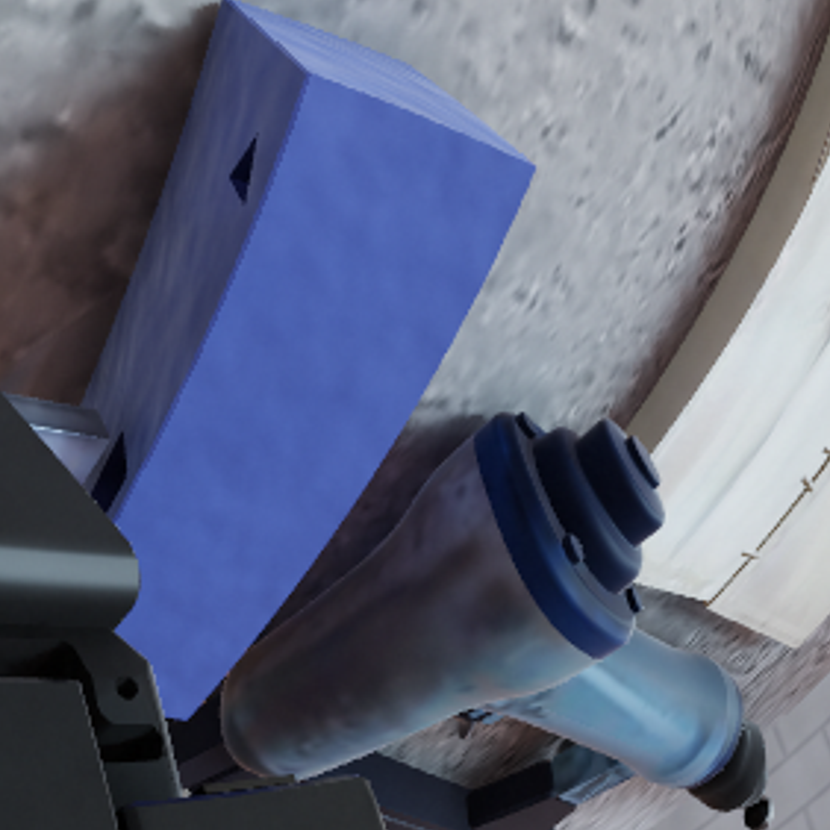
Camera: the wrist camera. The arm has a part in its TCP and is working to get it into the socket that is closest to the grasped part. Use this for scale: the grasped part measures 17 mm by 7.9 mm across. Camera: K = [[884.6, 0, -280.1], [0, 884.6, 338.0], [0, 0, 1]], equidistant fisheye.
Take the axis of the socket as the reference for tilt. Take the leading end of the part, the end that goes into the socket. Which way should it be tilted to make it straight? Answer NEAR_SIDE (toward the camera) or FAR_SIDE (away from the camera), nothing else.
NEAR_SIDE
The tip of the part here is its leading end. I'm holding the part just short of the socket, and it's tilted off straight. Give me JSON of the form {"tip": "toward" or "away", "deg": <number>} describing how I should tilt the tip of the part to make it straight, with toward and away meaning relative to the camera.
{"tip": "toward", "deg": 17}
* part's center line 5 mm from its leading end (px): x=59, y=455
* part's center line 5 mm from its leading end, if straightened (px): x=57, y=452
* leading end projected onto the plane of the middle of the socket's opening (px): x=104, y=464
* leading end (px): x=84, y=459
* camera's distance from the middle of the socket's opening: 15.3 cm
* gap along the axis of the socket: 0.38 cm
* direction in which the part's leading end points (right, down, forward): [0.98, 0.18, 0.11]
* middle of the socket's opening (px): x=102, y=495
